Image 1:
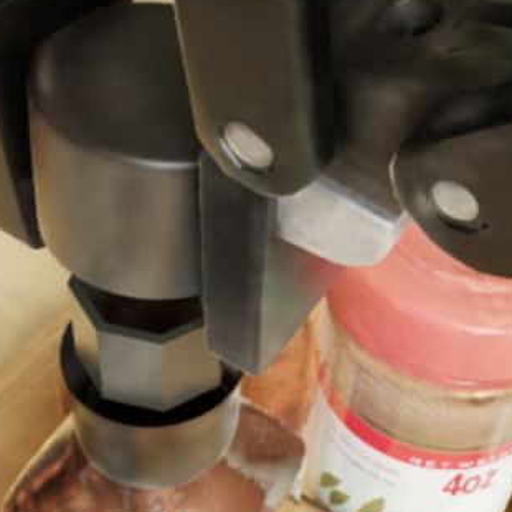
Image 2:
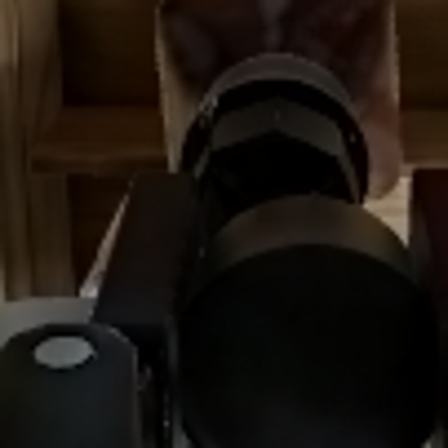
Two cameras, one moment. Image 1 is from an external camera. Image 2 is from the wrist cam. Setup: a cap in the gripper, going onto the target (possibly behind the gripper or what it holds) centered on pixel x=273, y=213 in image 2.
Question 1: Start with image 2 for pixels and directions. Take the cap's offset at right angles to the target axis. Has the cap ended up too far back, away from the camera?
Yes
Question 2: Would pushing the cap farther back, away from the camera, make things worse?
Yes
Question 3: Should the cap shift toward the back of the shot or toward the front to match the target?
Toward the front
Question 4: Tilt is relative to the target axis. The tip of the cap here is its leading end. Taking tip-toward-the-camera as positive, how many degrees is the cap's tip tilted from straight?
-5 degrees
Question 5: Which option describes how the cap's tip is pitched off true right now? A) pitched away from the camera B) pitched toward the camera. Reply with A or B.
A
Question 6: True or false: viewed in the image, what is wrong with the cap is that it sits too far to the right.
True
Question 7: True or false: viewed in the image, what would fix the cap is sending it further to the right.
False
